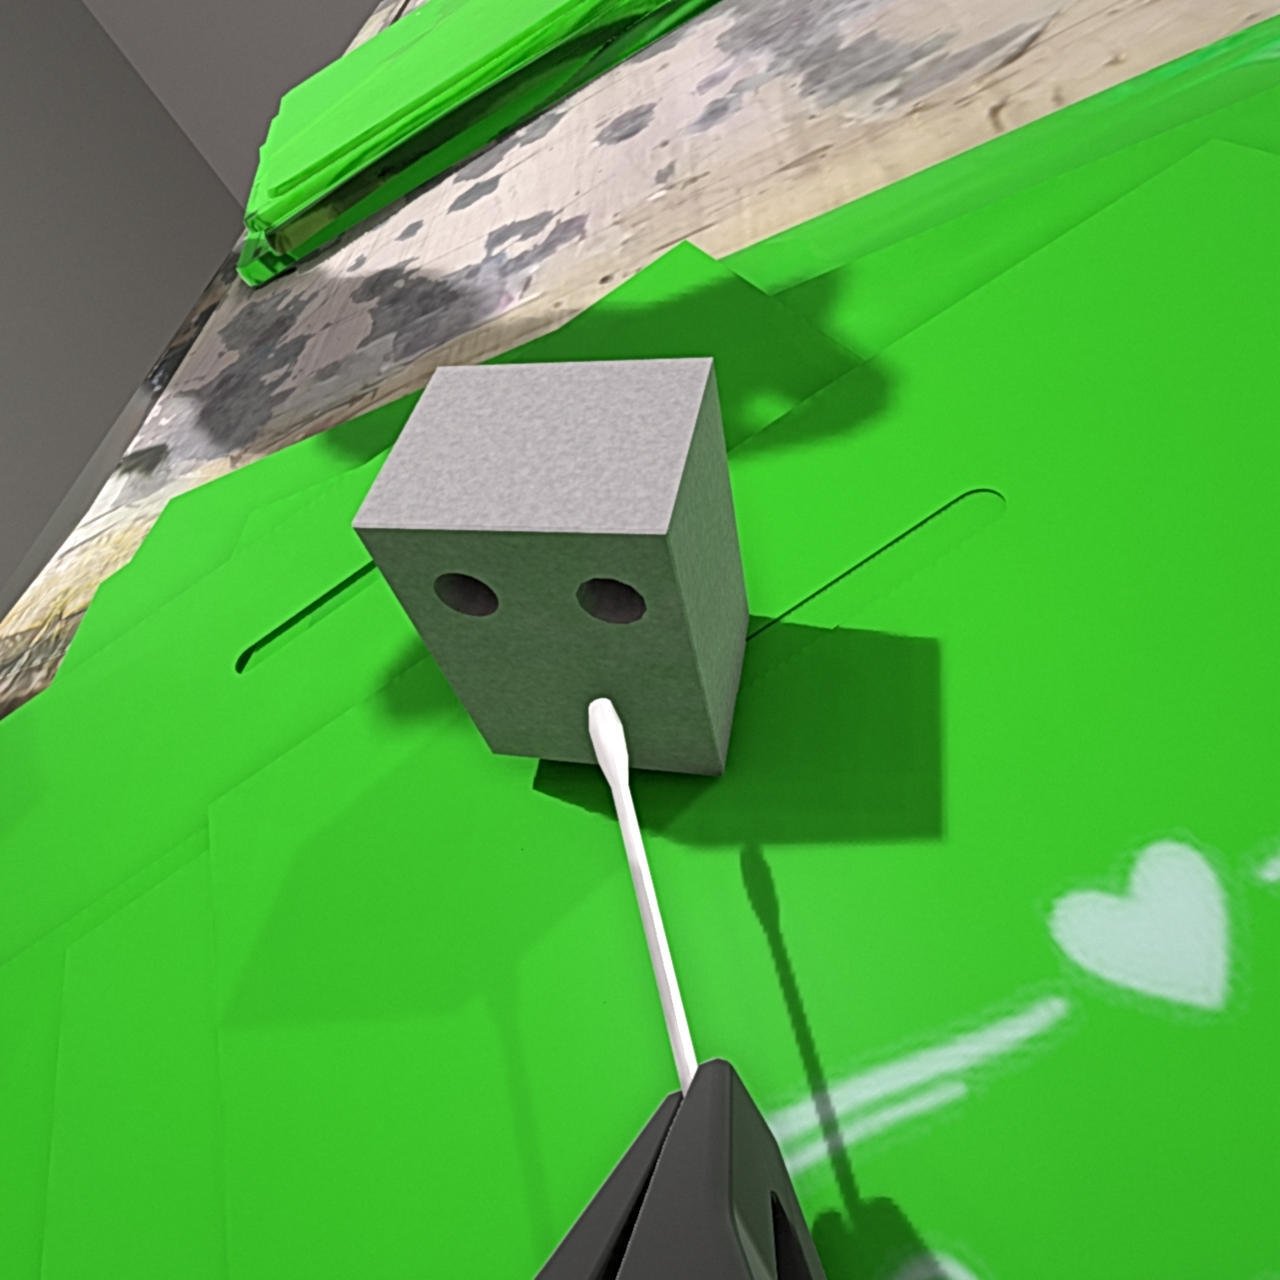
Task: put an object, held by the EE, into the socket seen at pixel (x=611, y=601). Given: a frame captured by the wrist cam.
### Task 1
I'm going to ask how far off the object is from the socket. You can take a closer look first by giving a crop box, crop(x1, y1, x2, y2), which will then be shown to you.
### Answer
crop(360, 530, 770, 940)
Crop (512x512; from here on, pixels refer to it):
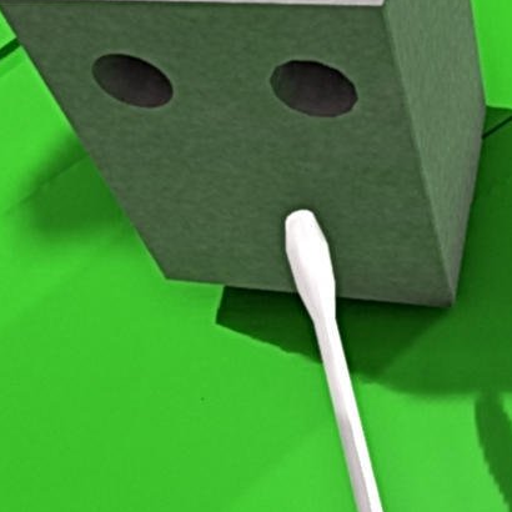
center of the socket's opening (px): [313, 89]
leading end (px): [298, 211]
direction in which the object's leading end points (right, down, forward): [-0.22, -0.75, 0.62]
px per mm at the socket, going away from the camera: 5.3
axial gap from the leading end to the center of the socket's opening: 6.2 mm
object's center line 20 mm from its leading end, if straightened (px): [256, 358]
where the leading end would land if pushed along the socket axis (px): [309, 170]
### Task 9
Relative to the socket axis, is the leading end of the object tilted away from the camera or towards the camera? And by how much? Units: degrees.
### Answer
9 degrees away
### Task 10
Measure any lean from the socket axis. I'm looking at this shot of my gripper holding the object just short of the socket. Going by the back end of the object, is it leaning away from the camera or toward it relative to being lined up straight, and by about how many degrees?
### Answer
Toward the camera, 9°
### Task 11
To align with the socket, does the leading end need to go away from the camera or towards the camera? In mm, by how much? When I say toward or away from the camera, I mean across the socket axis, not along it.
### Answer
16.6 mm towards
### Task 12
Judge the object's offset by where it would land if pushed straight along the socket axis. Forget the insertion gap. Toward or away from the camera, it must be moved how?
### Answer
Toward the camera
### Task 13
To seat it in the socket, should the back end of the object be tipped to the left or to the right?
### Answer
left
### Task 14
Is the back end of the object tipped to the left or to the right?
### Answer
right
